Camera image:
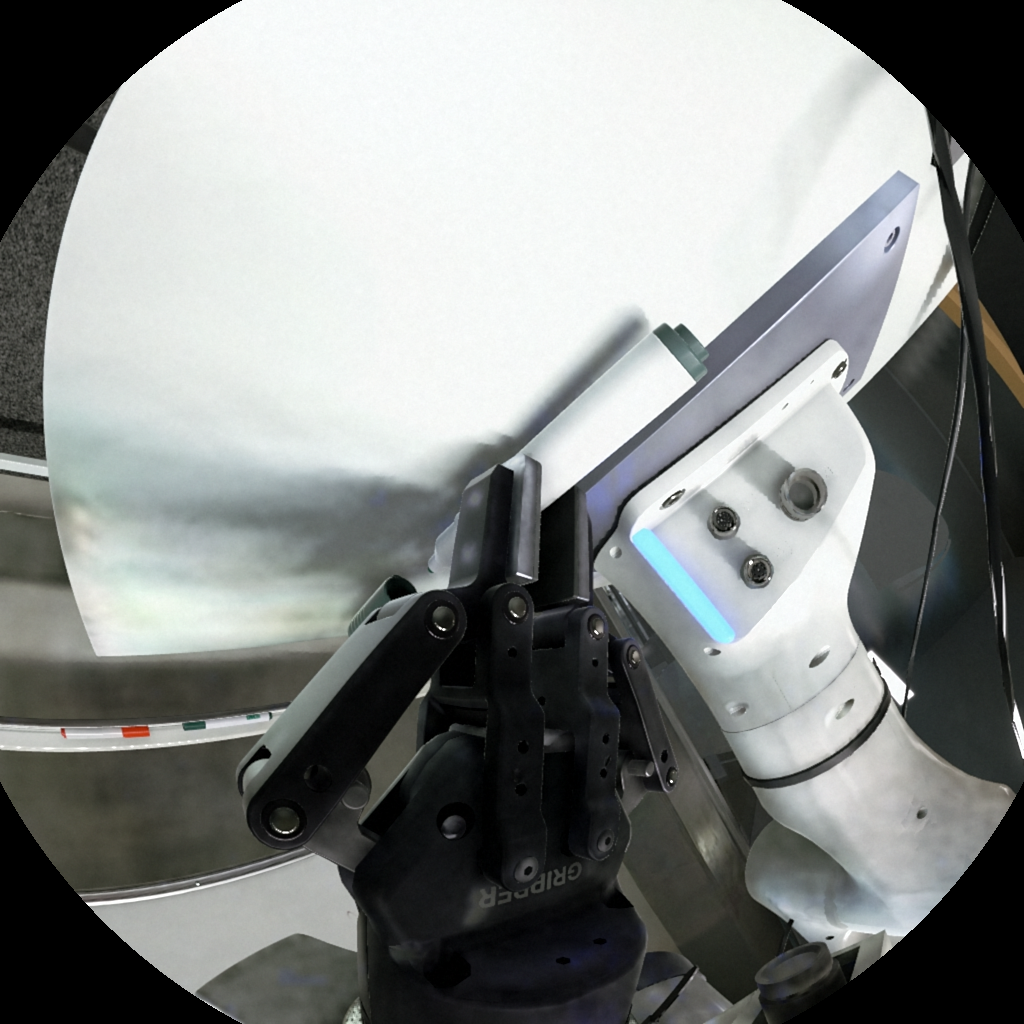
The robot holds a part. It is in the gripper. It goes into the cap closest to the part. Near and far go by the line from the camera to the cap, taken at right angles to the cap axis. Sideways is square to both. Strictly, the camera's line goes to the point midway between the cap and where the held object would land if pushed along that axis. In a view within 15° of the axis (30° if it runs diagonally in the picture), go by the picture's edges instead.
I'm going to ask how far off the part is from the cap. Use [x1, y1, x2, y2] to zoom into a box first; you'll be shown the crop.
[370, 520, 480, 630]
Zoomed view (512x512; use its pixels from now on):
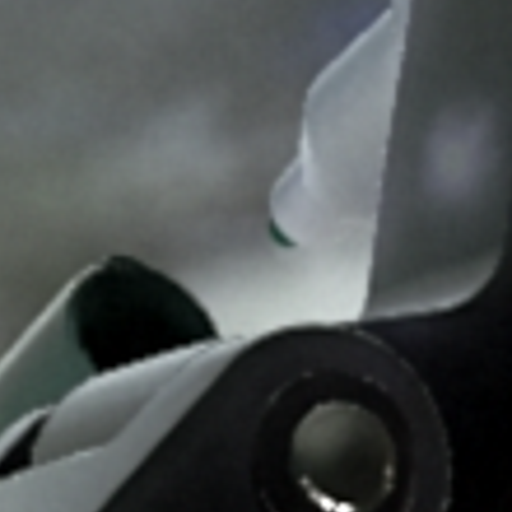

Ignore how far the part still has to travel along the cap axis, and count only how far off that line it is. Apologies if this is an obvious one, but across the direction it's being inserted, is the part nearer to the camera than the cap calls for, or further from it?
further

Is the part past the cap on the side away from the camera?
Yes

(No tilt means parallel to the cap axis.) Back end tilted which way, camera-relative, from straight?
Toward the camera.

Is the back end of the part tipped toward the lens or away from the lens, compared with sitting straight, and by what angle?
Toward the lens, 6°

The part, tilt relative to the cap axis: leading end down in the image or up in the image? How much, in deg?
Up, 2 degrees

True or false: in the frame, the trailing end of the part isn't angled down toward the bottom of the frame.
False

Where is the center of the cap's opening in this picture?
x=151, y=338

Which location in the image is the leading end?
x=280, y=236

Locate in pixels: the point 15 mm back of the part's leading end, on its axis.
x=374, y=152

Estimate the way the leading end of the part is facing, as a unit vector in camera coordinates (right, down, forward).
[-0.64, 0.55, 0.53]

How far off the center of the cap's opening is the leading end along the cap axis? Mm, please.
18 mm

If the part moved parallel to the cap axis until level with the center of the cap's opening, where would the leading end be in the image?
x=177, y=338
